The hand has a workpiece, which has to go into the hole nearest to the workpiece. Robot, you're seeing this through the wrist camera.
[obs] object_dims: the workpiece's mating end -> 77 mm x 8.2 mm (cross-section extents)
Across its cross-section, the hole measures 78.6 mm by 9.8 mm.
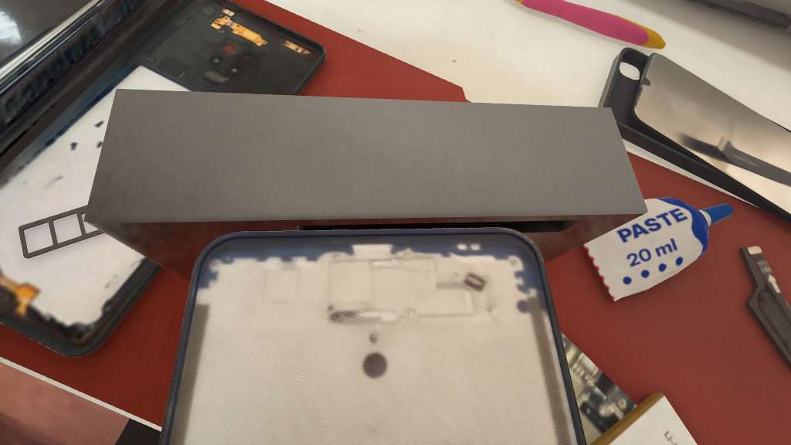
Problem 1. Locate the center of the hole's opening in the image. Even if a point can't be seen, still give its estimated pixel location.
[443, 229]
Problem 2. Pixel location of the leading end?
[374, 234]
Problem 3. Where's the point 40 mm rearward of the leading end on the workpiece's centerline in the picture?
[379, 427]
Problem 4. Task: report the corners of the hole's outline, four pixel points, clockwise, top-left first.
[296, 225], [581, 219], [561, 231], [300, 238]
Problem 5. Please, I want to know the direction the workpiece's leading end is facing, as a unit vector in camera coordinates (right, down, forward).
[-0.05, -0.90, 0.42]
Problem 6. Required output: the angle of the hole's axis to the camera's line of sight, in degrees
71°
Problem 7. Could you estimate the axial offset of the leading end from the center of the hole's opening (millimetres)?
4.7 mm
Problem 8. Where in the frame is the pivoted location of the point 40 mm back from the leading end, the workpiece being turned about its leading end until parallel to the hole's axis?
[385, 424]
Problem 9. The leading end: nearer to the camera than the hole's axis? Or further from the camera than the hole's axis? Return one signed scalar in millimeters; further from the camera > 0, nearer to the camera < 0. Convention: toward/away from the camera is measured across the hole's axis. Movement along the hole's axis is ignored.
-14.6
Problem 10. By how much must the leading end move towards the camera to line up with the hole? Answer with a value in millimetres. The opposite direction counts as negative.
-14.6
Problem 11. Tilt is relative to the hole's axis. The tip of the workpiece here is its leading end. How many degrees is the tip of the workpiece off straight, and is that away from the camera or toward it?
4°, away from the camera
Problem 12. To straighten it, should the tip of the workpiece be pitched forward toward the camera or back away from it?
The tip should be pitched forward toward the camera.
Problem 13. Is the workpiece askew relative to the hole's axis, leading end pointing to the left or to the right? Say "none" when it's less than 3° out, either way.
none
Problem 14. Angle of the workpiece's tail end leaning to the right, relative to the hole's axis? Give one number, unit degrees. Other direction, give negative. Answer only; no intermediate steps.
-1
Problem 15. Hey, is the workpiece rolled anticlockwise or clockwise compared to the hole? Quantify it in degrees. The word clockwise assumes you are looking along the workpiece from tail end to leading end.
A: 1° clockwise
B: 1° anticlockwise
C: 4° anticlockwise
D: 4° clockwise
C
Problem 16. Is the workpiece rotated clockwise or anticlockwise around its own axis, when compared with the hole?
Anticlockwise
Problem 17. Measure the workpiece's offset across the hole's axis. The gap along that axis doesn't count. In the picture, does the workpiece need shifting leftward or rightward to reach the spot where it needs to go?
It needs shifting rightward.
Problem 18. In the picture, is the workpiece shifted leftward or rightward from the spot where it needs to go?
It's shifted leftward.
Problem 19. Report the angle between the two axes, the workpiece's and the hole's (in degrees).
4°
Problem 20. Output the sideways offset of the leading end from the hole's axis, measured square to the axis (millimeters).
23.1 mm
